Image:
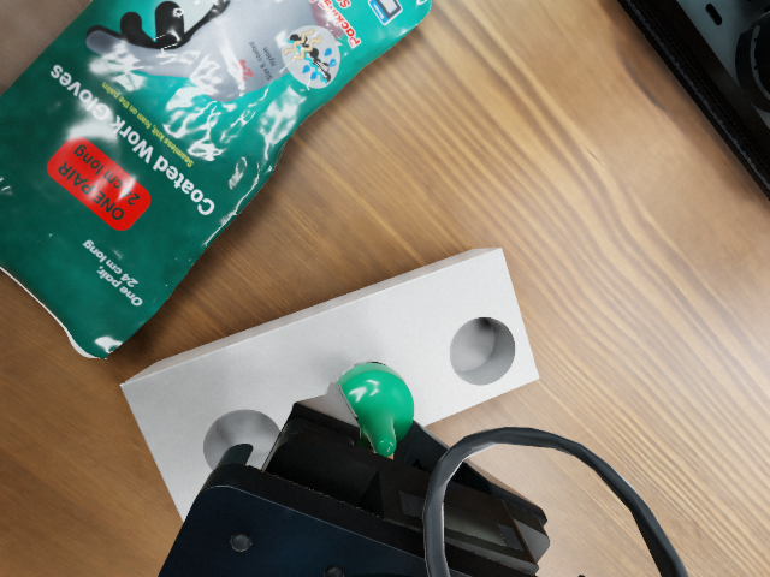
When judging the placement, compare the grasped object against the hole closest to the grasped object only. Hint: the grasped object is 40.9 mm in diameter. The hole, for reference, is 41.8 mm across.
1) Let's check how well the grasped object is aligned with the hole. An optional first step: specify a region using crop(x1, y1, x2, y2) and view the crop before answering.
crop(290, 300, 490, 500)
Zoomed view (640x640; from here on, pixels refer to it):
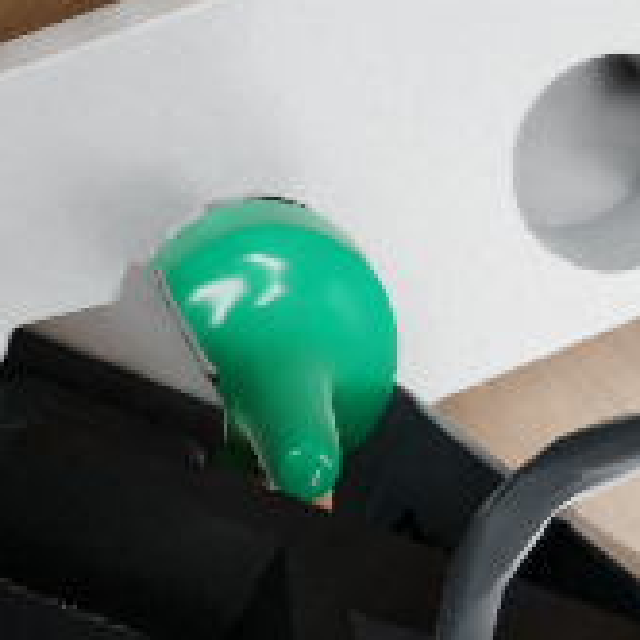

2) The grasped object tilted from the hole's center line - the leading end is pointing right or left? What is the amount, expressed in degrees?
left, 1 degree

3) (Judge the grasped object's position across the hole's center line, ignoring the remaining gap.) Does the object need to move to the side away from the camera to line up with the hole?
Yes
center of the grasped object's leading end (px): [257, 326]
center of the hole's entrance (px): [251, 308]
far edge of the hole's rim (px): [282, 414]
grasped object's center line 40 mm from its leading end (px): [296, 444]
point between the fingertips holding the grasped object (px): [250, 373]
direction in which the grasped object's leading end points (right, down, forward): [-0.16, -0.06, 0.98]
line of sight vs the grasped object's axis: 22 degrees
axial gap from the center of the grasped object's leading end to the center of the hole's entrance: 22.6 mm
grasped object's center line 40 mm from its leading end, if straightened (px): [295, 452]
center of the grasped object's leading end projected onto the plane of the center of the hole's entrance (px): [242, 276]
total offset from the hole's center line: 6.1 mm
